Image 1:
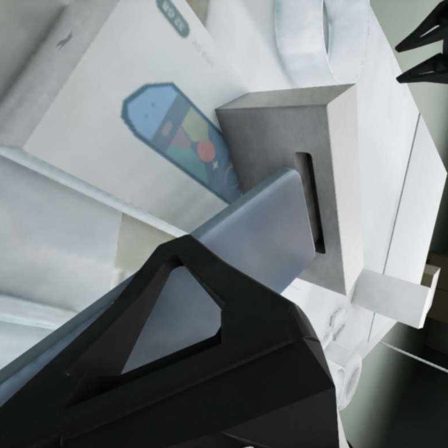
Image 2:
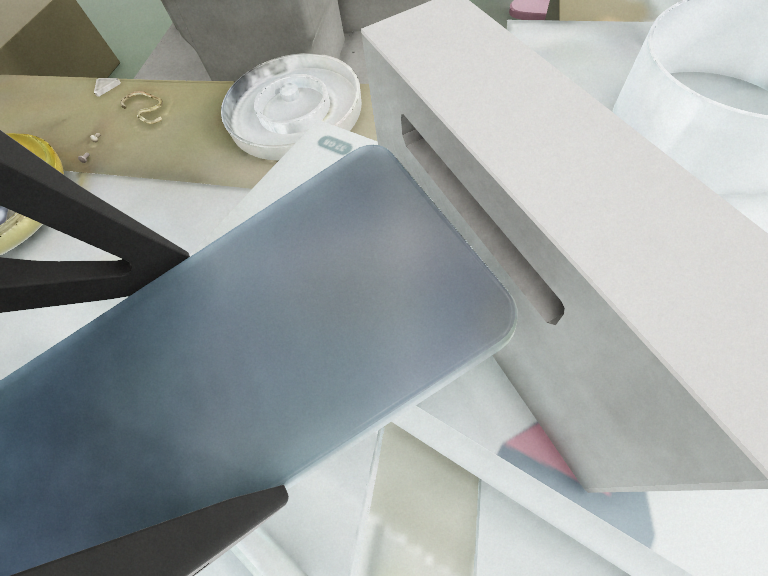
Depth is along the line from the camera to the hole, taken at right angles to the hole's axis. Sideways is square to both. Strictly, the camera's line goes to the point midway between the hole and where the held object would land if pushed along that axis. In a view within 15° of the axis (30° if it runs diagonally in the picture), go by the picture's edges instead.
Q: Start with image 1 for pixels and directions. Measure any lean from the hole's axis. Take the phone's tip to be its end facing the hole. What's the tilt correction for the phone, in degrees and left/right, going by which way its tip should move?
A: 6° left
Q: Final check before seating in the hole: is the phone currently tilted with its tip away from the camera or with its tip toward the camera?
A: It is tilted with its tip 8° toward the camera.
